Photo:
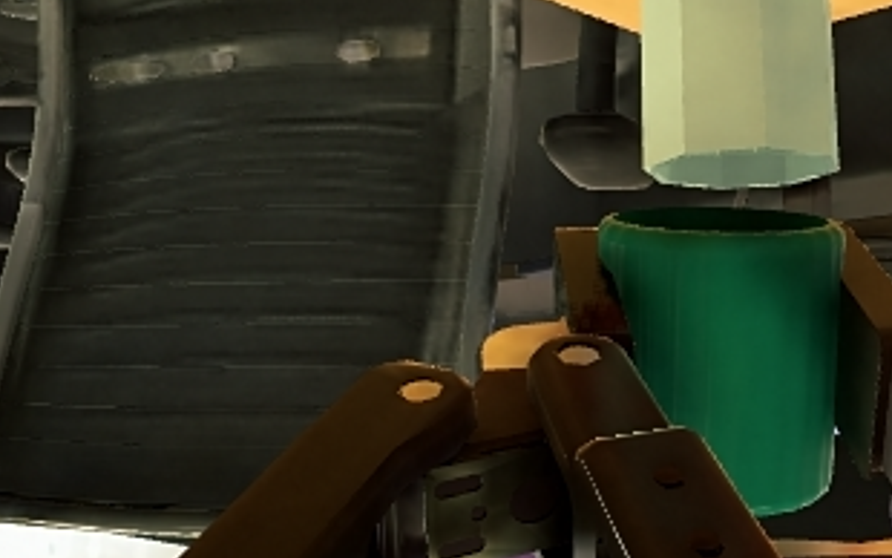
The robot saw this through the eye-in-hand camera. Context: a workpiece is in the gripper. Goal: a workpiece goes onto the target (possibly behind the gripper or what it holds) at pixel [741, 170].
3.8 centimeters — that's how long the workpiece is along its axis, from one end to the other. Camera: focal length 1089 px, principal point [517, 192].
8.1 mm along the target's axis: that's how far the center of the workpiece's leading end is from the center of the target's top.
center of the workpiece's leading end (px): [719, 218]
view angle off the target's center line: 78 degrees
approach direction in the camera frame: [0.00, -0.98, 0.19]
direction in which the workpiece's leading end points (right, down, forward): [0.00, -1.00, -0.10]
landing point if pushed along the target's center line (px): [717, 163]
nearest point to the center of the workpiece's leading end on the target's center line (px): [743, 224]
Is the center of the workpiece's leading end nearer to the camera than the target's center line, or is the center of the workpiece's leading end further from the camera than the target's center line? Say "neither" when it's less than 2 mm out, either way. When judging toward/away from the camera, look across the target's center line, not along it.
nearer
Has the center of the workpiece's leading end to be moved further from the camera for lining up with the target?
yes
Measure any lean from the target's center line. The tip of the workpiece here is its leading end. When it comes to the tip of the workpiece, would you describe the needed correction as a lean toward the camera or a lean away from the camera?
Away
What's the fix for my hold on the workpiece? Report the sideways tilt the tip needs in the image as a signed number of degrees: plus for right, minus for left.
-3°
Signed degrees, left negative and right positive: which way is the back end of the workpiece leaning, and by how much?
-3°
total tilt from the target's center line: 17 degrees
